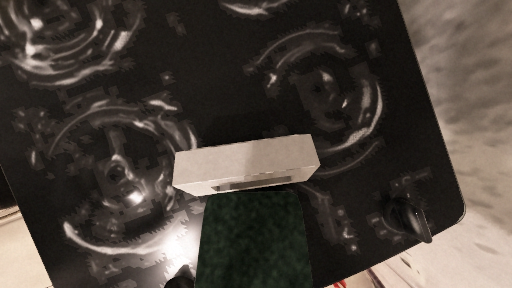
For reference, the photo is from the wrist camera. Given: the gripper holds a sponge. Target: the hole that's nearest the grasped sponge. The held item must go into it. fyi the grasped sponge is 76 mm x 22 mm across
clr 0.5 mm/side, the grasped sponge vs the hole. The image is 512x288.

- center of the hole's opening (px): (253, 183)
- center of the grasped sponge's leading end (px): (252, 193)
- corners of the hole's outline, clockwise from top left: (209, 186), (295, 174), (292, 181), (216, 191)
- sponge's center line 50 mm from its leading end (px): (253, 265)
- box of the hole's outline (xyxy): [209, 174, 295, 191]
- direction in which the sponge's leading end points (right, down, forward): [-0.02, -0.88, 0.48]
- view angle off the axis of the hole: 76.3°
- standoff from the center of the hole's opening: 11.0 mm
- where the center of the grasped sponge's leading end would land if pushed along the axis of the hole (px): (251, 181)
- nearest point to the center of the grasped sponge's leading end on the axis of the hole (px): (255, 195)
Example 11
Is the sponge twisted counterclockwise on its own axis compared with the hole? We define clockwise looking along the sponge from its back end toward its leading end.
no
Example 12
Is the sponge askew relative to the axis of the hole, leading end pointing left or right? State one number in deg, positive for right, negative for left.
6.2
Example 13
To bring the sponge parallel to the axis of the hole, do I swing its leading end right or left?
left
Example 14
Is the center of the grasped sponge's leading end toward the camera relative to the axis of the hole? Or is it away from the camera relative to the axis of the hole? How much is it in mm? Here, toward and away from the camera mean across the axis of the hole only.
Hard to tell from this view: probably between 19.0 mm toward and 2.0 mm toward. A closer look or another angle would help.
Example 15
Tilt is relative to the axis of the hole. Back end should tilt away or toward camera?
away
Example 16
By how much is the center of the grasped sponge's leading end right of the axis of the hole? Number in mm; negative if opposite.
-1.7
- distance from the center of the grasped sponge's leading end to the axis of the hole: 11.4 mm
